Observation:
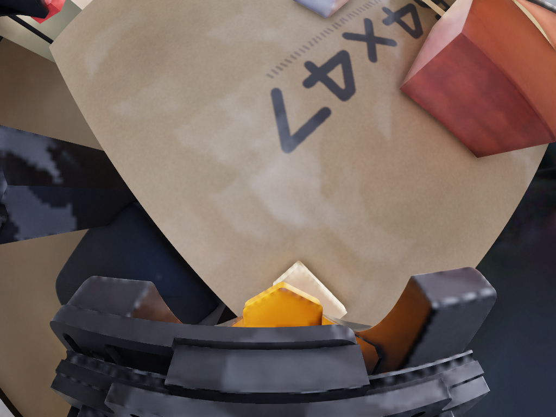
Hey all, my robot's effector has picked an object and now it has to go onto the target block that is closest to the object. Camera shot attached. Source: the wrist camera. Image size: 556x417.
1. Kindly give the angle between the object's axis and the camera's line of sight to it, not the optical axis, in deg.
22°
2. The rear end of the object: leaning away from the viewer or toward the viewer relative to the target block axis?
Toward
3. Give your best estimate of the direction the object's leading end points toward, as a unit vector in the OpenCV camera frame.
[0.00, 0.06, 1.00]
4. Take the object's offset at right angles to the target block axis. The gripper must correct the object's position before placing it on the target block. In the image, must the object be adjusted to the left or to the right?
To the right
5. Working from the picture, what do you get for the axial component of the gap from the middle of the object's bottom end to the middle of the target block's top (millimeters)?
34.4 mm
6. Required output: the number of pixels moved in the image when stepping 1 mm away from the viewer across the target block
1.1
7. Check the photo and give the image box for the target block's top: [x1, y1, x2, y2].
[271, 263, 348, 335]
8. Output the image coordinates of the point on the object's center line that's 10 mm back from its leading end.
[283, 326]
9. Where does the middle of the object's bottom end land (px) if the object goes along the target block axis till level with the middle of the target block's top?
[282, 300]
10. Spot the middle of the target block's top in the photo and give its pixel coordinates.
[311, 301]
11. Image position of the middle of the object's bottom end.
[282, 320]
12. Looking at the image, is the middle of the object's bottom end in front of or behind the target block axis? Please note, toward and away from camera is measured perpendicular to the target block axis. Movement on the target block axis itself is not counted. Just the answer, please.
In front
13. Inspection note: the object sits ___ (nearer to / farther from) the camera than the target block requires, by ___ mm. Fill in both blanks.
Nearer to, 5.1 mm
